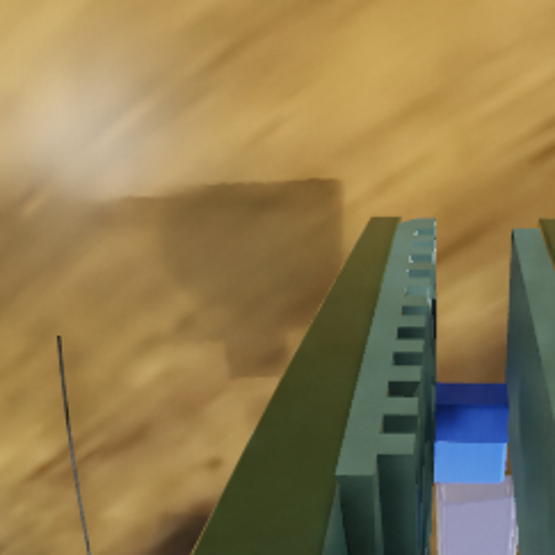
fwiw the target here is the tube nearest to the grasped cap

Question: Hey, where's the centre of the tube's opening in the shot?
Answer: (478, 490)

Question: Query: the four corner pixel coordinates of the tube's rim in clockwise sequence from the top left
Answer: (440, 484), (510, 476), (517, 495), (444, 504)

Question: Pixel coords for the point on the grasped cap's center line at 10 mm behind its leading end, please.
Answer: (467, 412)

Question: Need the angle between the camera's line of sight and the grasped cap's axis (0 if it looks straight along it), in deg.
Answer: 47°

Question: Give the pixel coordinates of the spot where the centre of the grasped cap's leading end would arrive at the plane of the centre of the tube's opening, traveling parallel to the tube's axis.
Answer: (466, 499)

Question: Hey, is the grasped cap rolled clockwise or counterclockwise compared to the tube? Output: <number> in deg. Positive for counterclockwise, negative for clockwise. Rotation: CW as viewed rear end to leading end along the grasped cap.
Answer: -10

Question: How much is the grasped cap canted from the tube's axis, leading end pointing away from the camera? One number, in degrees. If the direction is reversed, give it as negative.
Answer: 3

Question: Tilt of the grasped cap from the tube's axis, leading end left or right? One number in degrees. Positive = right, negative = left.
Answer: 0

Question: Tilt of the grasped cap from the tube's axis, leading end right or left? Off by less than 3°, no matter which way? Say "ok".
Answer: ok

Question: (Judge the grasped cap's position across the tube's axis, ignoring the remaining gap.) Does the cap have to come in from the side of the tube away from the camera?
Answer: No

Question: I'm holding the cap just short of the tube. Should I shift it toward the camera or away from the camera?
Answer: I should shift it away from the camera.
